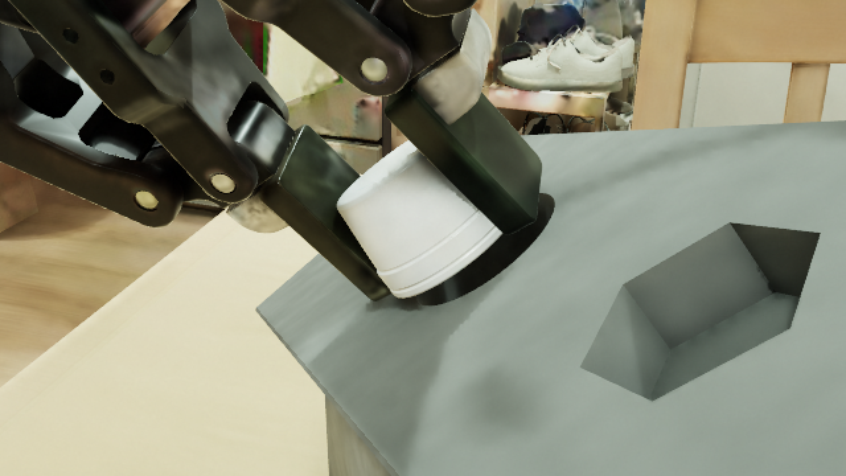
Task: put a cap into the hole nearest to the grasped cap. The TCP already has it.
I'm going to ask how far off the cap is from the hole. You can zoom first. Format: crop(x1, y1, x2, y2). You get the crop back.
crop(340, 120, 680, 460)
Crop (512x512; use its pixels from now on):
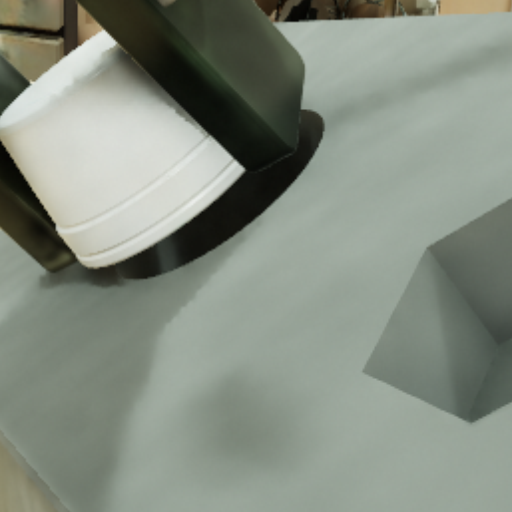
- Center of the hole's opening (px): [216, 192]
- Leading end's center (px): [174, 194]
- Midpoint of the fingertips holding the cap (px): [180, 173]
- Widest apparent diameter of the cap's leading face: 232 px
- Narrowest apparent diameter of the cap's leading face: 58 px
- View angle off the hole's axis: 71°
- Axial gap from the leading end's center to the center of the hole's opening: 3.4 mm
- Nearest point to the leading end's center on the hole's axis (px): [202, 174]
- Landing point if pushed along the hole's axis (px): [188, 211]

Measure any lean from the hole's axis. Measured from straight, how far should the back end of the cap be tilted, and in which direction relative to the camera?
3°, toward the camera

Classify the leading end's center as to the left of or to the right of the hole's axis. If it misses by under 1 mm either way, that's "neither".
Left

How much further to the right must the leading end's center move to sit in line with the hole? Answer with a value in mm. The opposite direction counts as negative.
4.9
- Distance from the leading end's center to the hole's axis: 4.9 mm
